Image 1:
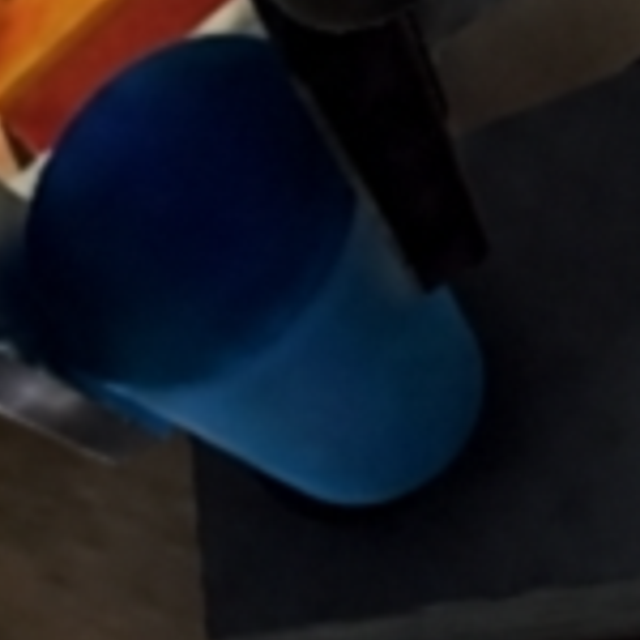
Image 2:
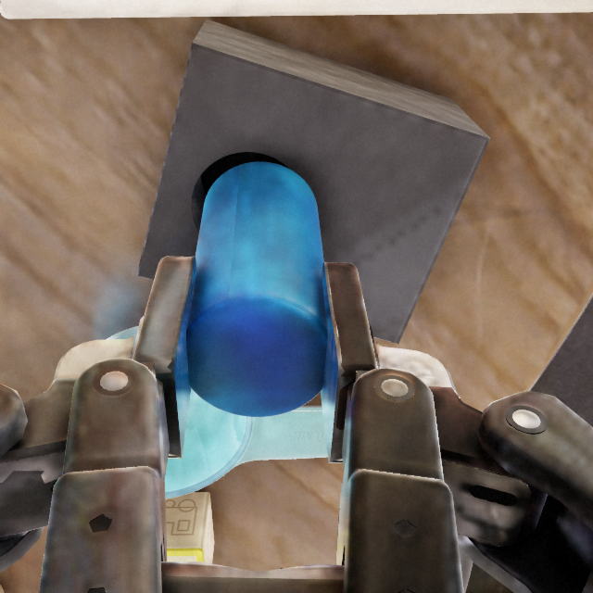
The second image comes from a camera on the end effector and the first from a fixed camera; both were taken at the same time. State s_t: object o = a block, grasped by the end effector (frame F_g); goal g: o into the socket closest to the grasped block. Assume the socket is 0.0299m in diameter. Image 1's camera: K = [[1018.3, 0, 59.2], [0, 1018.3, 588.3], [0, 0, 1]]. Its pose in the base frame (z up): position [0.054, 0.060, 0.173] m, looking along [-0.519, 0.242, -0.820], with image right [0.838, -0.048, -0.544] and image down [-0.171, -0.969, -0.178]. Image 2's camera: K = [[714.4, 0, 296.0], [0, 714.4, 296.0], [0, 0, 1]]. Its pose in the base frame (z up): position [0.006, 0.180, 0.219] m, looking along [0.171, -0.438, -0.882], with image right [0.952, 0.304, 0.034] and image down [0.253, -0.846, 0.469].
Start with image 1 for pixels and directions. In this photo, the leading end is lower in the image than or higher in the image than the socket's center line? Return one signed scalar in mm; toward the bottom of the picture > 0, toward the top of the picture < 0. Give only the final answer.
-0.9
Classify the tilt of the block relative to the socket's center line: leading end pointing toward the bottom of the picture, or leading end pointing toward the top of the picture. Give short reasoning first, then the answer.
Leading end at [364, 394]
50 mm back along its center line: [219, 254]
If it were straight, that would be at [198, 208]
The difference has a component of 50.3 px toward the bottom of the picture
At about 10.15 px/mm, that's 50.3 / 10.15 = 5.0 mm
Its tail end leans asin(5.0 / 50) = 6° that way, so its leading end points toward the top of the picture
So: up
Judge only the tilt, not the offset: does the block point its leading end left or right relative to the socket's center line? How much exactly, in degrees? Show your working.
Leading end at [364, 394]
50 mm back along its center line: [219, 254]
If it were straight, that would be at [198, 208]
The difference has a component of 19.0 px right
At about 10.84 px/mm, that's 19.0 / 10.84 = 1.8 mm
Its tail end leans asin(1.8 / 50) = 2° that way, so its leading end points left
So: left, 2 degrees
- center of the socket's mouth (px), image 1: [350, 414]
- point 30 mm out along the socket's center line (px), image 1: [265, 328]
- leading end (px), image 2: [260, 213]
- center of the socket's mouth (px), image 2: [248, 208]
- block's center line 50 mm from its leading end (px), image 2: [258, 330]
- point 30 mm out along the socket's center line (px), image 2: [245, 256]
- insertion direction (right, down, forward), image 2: [-0.03, -0.47, 0.88]
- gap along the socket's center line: 3.5 mm
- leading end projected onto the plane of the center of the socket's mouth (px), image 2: [260, 208]
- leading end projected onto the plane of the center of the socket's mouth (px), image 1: [372, 403]
